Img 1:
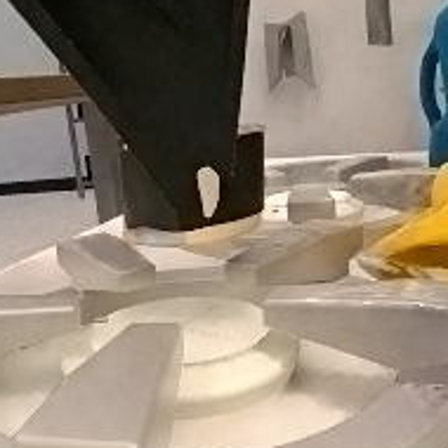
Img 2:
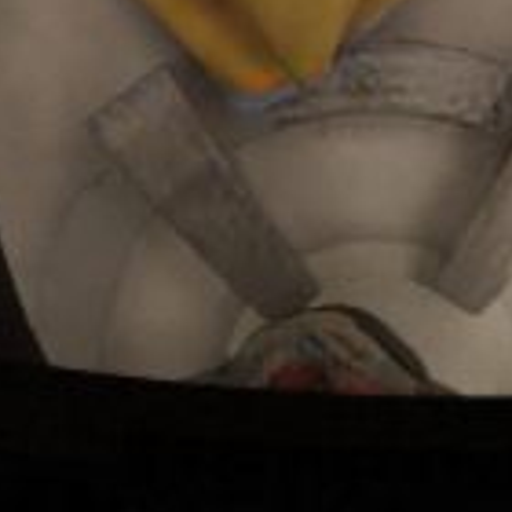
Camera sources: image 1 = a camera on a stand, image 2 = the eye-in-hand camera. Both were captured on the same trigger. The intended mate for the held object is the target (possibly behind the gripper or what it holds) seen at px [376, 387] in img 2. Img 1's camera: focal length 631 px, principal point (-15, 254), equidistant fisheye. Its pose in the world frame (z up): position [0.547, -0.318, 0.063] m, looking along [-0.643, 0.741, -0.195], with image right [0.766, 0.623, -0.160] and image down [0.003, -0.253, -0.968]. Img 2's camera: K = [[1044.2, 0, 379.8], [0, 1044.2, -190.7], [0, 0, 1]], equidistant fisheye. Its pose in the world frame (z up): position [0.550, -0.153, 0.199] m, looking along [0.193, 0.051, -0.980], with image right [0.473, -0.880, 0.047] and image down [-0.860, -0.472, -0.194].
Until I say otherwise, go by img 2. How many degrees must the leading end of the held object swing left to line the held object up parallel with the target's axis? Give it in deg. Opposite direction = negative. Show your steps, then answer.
Leading end at (331, 393)
10 mm back along its center line: (330, 417)
If it were straight, that would be at (331, 416)
The difference has a component of 1.3 px left
At about 6.53 px/mm, that's 1.3 / 6.53 = 0.2 mm
Its back end leans asin(0.2 / 10) = 1° that way, so its leading end points right
Final answer: 1
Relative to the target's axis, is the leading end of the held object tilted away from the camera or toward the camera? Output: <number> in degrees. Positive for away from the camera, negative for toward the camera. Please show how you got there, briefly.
If it were straight, the held object would be seen about 21° from end-on
It's seen about 22° from end-on
Its back end leans 22 - 21 = 1° away from the camera, so its leading end points toward the camera
Final answer: -1
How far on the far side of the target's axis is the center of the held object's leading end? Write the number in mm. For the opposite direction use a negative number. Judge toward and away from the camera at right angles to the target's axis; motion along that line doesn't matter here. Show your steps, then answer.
Img 2: leading end at (331, 393), target at (376, 387)
Img 1: leading end at (192, 234), target at (178, 325)
Let g be the gap along the axis, d the offset away from img 2's camera, and s the offset to the right in img 2
s ≈ -7.7 mm
In img 2 it looks 0.3 mm out along the axis: 0.35 g + 0.93 d + 0.05 s = 0.3
In img 1 it looks 20.7 mm out along the axis: 0.94 g - 0.05 d - 0.34 s = 20.7
Solving: g = 18.9 mm, d = -6.4 mm
Final answer: -6.4
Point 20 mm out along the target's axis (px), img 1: (170, 239)
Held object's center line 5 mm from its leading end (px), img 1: (190, 212)
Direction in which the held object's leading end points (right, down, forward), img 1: [0.18, 0.97, 0.17]
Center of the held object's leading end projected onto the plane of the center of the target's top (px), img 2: (331, 358)
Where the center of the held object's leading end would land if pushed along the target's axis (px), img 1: (199, 311)
